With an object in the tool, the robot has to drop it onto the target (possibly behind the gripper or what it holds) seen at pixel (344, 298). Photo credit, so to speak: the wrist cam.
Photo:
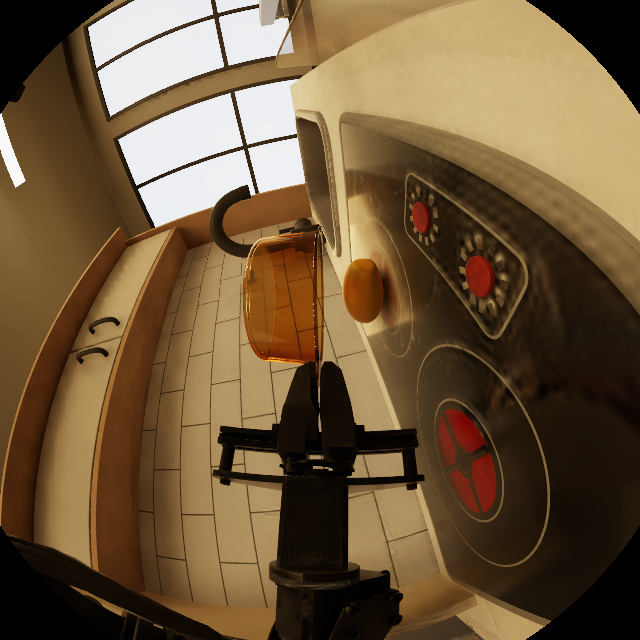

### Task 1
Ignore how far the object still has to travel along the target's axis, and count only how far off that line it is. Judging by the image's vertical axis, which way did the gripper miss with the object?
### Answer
Up
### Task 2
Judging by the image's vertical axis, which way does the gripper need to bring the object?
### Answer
Down
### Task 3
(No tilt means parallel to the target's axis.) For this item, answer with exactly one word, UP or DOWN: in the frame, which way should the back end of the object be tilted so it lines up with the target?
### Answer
DOWN
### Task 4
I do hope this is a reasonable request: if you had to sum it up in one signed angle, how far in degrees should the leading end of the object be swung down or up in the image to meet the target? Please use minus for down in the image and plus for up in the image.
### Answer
+12°
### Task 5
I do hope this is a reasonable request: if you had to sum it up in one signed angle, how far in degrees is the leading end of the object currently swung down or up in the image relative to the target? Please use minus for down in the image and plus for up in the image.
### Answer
-12°
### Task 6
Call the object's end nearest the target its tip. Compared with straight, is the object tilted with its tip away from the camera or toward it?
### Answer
It's tilted with its tip toward the camera.
